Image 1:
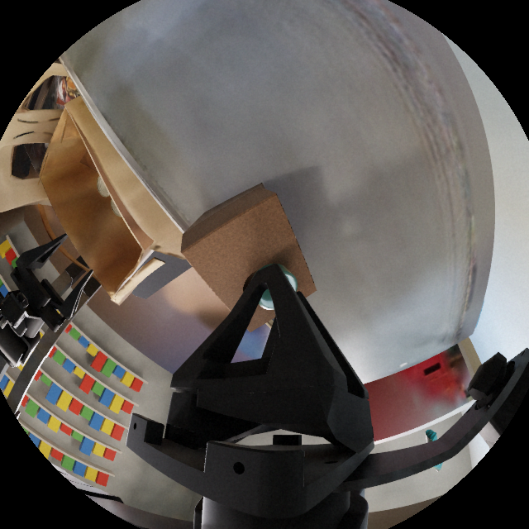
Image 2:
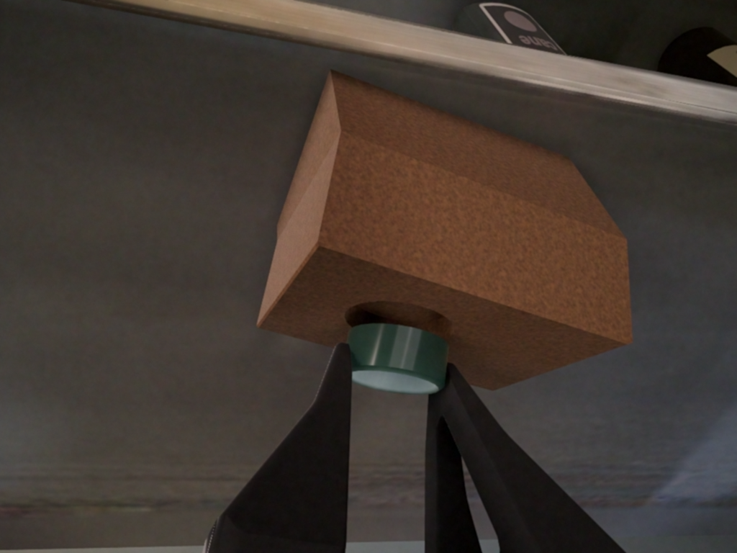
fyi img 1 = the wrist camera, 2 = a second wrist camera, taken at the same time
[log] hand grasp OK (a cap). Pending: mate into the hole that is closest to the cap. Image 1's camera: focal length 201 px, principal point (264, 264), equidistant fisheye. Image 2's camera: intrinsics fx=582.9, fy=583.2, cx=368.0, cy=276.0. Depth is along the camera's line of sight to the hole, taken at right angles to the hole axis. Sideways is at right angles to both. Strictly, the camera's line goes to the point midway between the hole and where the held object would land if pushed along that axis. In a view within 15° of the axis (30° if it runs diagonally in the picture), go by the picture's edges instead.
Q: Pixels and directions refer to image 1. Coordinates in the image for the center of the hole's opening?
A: (264, 286)
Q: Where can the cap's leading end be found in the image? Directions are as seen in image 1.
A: (270, 282)
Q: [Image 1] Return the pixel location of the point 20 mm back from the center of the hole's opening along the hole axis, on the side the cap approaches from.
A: (275, 304)
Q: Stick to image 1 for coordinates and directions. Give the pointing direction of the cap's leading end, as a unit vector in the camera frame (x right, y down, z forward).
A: [-0.38, -0.41, 0.83]
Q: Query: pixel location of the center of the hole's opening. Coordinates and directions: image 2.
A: (398, 324)
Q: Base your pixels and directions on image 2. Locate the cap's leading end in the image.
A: (398, 340)
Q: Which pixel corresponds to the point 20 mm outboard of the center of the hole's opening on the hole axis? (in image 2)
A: (389, 396)
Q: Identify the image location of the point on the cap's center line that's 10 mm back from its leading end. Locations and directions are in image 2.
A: (393, 376)
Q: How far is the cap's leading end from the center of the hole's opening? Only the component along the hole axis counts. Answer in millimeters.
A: 2.7 mm
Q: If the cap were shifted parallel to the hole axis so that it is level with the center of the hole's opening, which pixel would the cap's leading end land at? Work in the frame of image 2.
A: (399, 331)
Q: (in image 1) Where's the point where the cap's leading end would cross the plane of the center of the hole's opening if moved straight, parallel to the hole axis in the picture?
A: (269, 280)
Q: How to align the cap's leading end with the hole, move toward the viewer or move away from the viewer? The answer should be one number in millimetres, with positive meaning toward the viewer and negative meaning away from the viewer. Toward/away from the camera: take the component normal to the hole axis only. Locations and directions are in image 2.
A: 5.2
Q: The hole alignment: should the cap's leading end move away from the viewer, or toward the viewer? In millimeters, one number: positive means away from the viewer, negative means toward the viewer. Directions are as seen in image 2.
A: -5.2
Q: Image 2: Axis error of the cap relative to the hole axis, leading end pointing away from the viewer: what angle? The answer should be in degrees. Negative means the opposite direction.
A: -4
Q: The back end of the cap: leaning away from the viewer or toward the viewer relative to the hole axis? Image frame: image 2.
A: away
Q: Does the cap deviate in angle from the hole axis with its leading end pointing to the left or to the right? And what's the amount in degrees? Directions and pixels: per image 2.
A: 0 degrees
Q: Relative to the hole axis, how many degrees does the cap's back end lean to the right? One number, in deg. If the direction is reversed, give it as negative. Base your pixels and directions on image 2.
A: 0
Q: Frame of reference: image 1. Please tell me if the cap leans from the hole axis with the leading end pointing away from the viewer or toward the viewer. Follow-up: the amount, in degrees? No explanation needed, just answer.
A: away, 1 degree
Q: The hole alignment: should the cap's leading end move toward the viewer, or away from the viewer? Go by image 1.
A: away
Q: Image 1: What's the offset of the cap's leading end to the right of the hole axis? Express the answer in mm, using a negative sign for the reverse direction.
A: 4.7
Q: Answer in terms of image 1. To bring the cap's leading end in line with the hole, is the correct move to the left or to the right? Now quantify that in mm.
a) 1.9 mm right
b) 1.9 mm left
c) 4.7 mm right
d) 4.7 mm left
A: d
